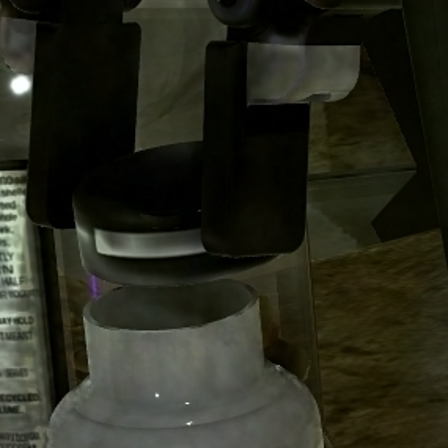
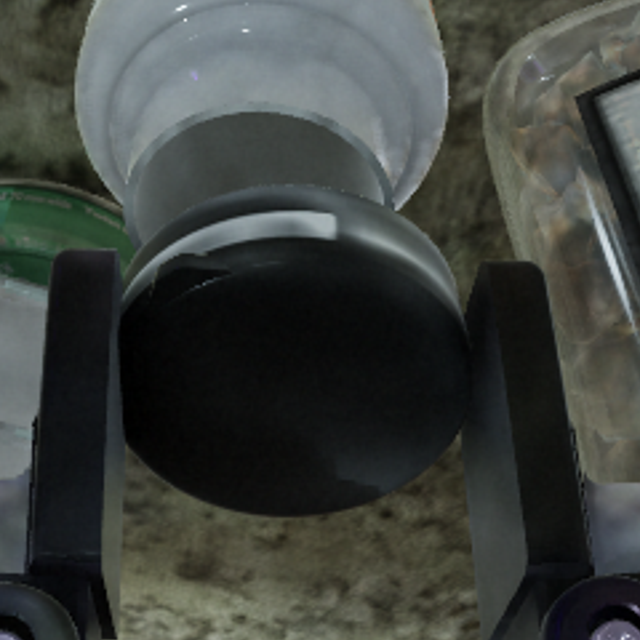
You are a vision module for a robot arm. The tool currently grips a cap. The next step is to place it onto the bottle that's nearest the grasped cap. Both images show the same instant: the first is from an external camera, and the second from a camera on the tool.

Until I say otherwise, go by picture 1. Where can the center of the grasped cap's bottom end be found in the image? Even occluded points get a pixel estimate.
(191, 248)
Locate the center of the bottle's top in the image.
(170, 303)
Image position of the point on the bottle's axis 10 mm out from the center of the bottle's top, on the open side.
(165, 250)
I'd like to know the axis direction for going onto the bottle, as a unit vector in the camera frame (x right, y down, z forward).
[0.10, 0.95, 0.28]
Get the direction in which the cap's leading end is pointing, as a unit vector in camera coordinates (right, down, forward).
[0.14, 0.94, 0.32]
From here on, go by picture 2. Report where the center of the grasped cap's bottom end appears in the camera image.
(288, 322)
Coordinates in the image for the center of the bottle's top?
(258, 215)
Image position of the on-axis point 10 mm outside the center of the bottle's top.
(257, 270)
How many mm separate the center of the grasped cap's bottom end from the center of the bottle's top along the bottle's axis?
6.9 mm
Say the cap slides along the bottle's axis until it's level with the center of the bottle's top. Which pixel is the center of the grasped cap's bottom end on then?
(287, 285)
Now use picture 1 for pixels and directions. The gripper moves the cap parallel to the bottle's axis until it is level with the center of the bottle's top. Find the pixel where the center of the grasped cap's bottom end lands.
(194, 283)
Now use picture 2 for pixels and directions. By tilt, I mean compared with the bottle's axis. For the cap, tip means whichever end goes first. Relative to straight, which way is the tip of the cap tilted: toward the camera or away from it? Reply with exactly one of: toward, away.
away
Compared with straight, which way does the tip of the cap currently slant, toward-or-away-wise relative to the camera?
Away from the camera
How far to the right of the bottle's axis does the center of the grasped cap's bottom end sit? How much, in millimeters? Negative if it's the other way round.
3.5
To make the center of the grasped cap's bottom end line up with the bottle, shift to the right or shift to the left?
Left
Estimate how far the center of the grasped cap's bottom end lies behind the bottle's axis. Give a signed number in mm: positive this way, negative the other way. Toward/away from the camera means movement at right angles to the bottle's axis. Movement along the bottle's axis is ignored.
10.8
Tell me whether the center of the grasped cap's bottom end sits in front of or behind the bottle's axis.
Behind
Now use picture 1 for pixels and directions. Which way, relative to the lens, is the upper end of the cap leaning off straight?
Toward the lens
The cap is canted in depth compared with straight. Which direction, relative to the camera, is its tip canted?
Away from the camera
